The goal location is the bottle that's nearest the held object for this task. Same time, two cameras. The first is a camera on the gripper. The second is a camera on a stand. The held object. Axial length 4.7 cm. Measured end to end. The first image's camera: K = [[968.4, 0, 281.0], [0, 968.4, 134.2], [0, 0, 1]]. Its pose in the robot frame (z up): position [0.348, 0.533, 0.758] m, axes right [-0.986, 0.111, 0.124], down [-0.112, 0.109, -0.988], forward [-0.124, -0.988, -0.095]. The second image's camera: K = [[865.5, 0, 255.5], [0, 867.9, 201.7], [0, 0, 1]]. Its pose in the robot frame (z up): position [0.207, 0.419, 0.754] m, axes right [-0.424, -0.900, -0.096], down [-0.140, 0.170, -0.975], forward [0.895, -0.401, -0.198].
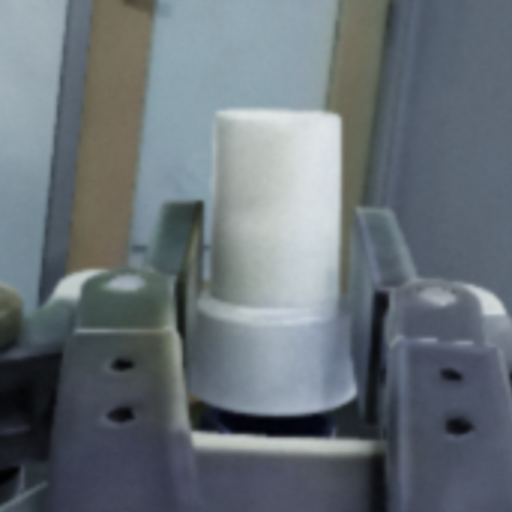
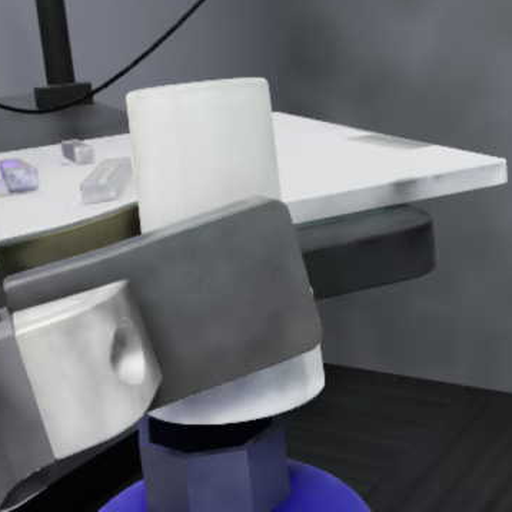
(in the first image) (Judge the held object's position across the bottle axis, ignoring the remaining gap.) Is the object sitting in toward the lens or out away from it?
out
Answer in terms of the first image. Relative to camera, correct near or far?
Near
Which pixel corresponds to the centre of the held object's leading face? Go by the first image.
(272, 386)
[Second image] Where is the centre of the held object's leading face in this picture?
(232, 391)
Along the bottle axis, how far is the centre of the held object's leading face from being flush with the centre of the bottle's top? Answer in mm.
4 mm
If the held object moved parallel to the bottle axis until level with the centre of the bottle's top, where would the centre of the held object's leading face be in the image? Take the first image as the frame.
(270, 408)
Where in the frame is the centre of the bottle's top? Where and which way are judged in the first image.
(269, 417)
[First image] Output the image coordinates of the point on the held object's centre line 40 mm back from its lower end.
(277, 154)
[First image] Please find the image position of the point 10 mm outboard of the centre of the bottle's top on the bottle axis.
(277, 360)
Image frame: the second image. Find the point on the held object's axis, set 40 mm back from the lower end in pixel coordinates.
(203, 132)
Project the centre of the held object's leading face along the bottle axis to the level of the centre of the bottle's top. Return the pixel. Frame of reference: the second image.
(235, 415)
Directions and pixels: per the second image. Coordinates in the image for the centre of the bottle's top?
(209, 421)
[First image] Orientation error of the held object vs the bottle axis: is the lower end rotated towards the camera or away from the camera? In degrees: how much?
towards, 1.1°
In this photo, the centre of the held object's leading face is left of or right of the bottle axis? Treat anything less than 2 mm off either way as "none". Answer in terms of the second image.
right
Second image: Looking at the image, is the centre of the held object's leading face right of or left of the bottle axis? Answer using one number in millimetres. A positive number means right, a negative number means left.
4
